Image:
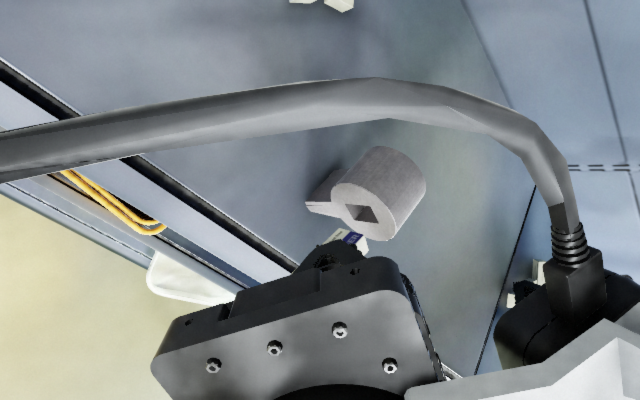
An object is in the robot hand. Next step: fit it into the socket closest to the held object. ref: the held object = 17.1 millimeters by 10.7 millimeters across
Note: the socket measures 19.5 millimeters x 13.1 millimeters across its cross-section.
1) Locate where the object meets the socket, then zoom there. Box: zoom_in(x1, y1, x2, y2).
zoom_in(310, 160, 410, 260)
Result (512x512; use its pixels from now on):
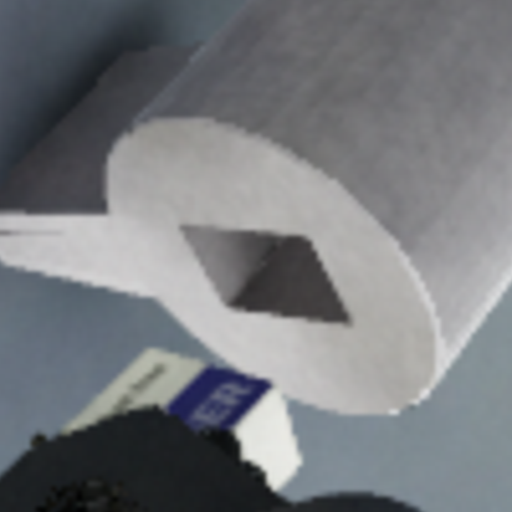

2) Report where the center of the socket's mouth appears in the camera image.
[264, 274]

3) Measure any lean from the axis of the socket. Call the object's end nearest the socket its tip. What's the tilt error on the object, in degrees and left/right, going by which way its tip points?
5° right

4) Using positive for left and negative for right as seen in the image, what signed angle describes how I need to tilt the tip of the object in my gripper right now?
5°

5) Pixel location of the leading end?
[225, 403]

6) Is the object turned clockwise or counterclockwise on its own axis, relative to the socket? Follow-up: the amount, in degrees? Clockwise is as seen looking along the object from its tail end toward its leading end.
8° clockwise

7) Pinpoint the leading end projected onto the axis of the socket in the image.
[162, 398]

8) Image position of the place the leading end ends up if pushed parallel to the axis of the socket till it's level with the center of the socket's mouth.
[327, 274]

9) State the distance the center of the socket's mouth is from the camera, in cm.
22.2 cm

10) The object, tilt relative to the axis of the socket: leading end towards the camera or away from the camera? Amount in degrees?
6° away

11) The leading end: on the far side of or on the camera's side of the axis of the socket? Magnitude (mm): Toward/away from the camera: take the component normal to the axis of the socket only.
8.2 mm to the camera's side

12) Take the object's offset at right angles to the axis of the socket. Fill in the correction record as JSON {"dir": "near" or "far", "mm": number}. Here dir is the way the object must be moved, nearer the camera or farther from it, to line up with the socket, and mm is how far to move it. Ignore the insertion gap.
{"dir": "far", "mm": 8.2}

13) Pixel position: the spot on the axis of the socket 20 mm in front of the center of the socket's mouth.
[161, 399]

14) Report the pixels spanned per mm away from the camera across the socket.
4.7

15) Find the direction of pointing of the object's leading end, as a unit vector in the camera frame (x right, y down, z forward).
[0.63, -0.54, 0.55]
